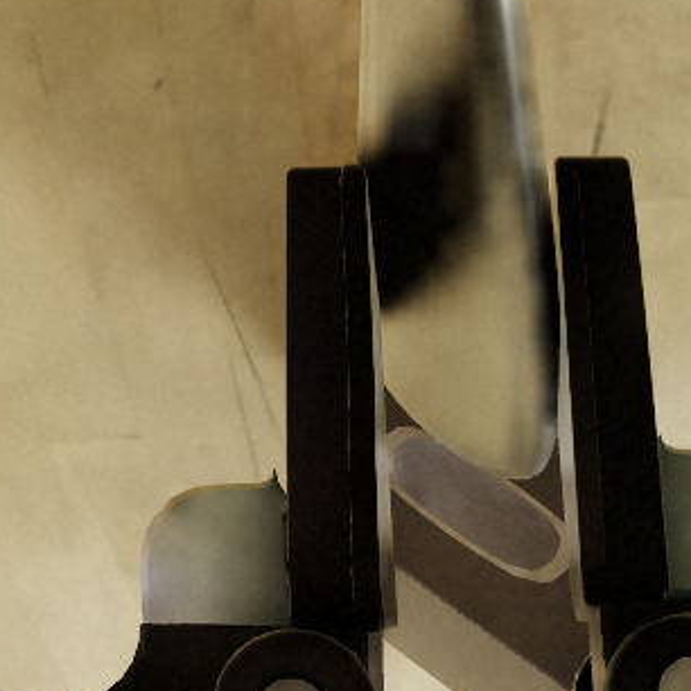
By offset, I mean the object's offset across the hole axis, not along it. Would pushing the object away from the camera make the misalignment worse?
No
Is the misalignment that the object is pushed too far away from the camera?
No
